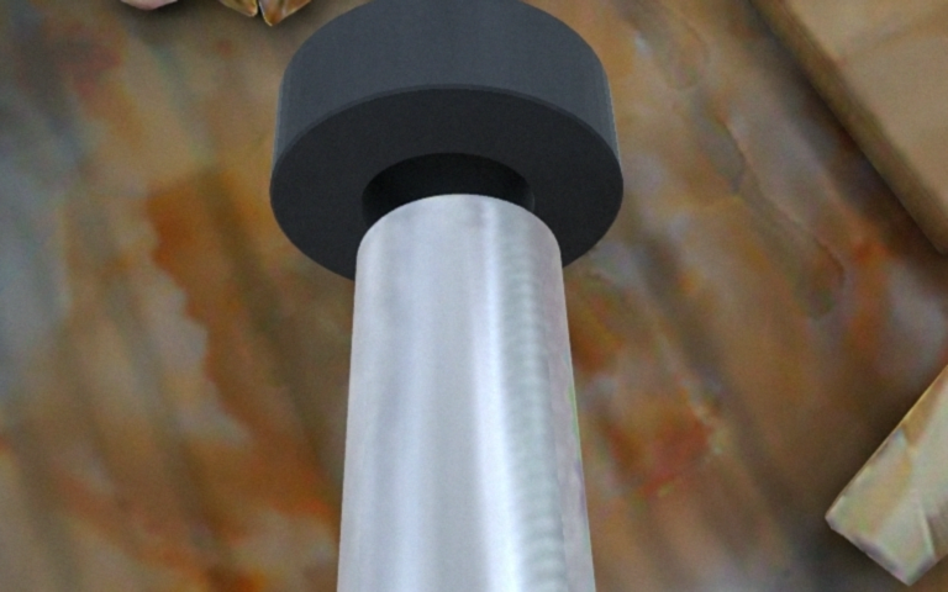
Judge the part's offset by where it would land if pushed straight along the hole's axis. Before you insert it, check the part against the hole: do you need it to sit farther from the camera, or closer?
Farther
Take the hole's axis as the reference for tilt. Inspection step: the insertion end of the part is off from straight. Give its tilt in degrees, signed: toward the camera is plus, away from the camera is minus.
-6°
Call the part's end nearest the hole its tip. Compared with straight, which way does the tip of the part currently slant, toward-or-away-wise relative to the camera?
Away from the camera
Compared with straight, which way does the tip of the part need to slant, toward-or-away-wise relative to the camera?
Toward the camera
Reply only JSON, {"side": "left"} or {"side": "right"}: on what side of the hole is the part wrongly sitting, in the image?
{"side": "right"}
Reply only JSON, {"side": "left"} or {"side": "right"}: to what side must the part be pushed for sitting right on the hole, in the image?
{"side": "left"}
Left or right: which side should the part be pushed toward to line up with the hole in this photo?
left
